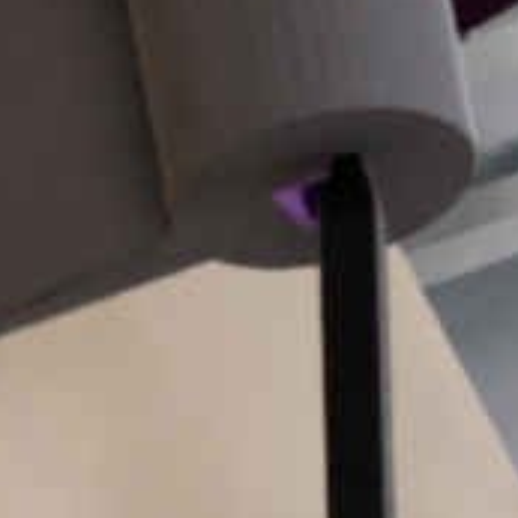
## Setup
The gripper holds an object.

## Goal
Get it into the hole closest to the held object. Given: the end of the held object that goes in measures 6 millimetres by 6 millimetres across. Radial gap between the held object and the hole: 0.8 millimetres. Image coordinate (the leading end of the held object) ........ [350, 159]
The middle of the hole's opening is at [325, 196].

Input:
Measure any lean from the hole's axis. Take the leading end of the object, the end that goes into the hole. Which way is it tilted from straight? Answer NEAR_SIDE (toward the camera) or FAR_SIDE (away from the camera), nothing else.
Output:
FAR_SIDE
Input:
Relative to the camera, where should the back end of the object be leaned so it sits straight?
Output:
Away from the camera
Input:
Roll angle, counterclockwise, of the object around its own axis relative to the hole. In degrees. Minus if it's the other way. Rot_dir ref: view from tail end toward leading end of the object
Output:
-9
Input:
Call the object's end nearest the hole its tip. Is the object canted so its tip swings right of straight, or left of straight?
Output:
Right
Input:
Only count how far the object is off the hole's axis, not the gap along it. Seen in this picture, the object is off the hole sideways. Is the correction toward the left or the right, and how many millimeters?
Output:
Toward the left, 3.3 mm
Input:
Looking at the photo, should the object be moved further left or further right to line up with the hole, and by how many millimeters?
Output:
Further left, 3.3 mm
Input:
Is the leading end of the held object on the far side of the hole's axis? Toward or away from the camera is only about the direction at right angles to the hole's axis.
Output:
no
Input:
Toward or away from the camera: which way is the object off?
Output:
Toward the camera
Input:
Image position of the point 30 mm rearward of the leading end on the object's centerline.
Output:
[359, 447]
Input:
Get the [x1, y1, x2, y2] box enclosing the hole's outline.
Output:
[280, 169, 370, 221]
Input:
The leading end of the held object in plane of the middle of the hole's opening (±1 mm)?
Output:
yes
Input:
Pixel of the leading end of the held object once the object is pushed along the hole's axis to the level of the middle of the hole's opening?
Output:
[349, 153]
